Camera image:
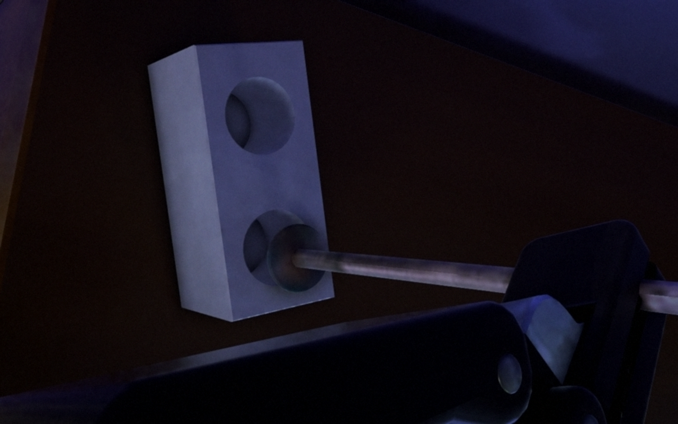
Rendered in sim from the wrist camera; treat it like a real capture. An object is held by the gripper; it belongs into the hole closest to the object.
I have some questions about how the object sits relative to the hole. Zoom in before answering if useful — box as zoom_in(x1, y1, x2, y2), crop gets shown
zoom_in(190, 90, 470, 370)
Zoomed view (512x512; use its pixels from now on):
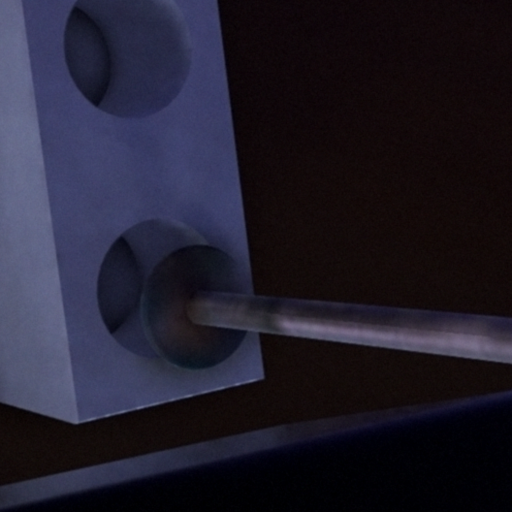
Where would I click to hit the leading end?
(194, 306)
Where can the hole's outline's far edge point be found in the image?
(221, 295)
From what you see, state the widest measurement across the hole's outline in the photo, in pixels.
141 px
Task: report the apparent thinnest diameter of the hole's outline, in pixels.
124 px
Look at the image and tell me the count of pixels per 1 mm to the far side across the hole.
5.9
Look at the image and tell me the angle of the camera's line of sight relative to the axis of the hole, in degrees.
28°
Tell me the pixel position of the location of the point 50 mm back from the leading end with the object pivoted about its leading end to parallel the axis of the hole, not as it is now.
(390, 328)
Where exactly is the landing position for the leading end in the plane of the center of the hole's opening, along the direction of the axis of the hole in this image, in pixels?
(189, 306)
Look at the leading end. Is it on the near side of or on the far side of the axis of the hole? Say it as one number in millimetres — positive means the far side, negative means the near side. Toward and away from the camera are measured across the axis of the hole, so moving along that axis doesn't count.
5
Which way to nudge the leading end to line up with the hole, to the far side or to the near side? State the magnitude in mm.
near side, 5 mm
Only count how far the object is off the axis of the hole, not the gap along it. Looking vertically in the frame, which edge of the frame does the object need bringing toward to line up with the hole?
The top edge
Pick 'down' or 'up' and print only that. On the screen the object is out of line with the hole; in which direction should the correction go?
up
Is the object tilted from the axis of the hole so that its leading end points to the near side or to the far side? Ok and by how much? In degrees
near side, 1°
